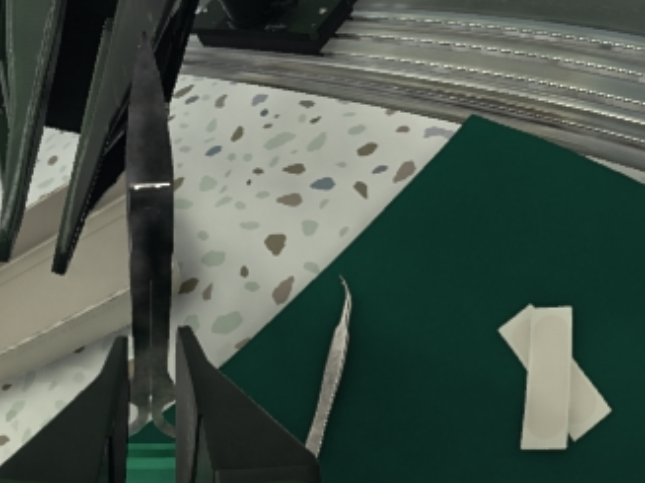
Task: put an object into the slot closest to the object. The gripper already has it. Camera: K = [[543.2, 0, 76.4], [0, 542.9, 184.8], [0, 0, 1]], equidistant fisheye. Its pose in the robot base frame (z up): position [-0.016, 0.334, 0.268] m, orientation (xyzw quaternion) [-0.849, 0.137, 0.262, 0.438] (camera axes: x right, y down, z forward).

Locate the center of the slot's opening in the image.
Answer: (182, 453)

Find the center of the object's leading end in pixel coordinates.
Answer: (149, 437)

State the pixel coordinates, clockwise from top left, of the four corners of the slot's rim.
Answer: (106, 448), (256, 445), (258, 454), (105, 457)

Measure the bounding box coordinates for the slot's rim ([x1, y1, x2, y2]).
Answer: [105, 445, 258, 457]

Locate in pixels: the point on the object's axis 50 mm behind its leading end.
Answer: (150, 335)

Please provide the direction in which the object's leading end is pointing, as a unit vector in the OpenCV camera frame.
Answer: [0.08, 0.90, 0.42]

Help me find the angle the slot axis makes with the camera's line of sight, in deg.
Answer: 39°

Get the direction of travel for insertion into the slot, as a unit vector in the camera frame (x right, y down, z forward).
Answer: [0.06, 0.92, 0.38]

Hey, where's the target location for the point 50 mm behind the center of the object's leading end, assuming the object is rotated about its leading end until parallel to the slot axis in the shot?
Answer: (152, 331)

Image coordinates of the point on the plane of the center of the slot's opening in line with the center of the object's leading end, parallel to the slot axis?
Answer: (149, 446)

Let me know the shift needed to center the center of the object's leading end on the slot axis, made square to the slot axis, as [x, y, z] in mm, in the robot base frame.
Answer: [10.4, -4.2, -5.1]

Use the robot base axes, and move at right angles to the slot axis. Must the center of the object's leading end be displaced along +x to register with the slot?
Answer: yes

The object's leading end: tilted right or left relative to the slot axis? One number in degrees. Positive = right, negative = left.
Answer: +1

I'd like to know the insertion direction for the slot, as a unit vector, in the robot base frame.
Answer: [-0.50, -0.23, -0.84]

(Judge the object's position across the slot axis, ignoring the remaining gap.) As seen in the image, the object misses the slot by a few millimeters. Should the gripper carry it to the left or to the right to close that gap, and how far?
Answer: To the right, 12 mm

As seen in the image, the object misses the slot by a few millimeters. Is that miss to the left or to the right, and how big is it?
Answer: To the left, 12 mm

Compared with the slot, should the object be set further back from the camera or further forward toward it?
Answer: Further forward

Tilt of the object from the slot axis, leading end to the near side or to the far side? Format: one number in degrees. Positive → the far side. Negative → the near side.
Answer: +3

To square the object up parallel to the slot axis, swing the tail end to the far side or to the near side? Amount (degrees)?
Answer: far side, 3°
